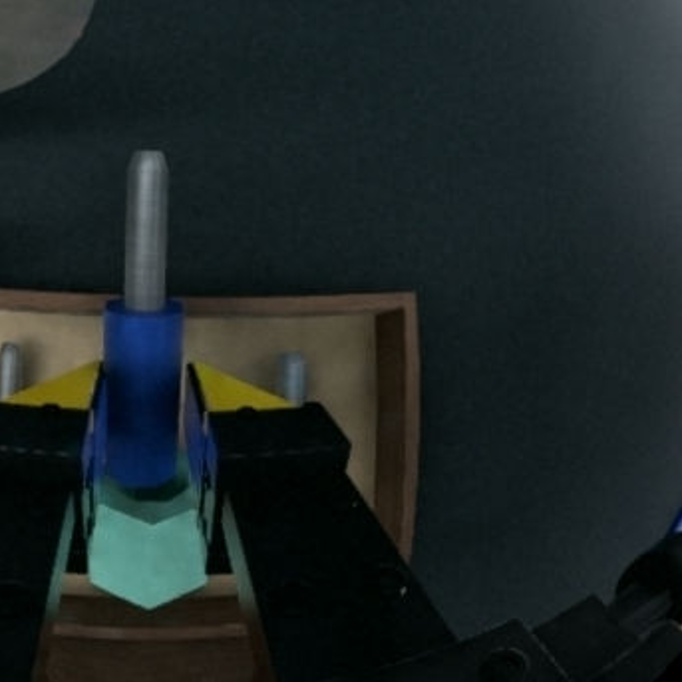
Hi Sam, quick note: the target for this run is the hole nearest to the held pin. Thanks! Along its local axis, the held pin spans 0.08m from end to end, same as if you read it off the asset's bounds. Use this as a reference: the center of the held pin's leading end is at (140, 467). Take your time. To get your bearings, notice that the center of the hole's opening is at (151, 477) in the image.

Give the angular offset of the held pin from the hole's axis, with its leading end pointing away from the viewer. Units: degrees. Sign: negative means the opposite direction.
-3
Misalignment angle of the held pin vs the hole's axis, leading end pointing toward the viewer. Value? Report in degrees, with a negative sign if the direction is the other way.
+3
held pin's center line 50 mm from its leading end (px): (144, 284)
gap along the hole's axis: 3 mm
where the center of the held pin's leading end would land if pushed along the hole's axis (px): (140, 475)
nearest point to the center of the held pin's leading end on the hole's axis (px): (151, 469)
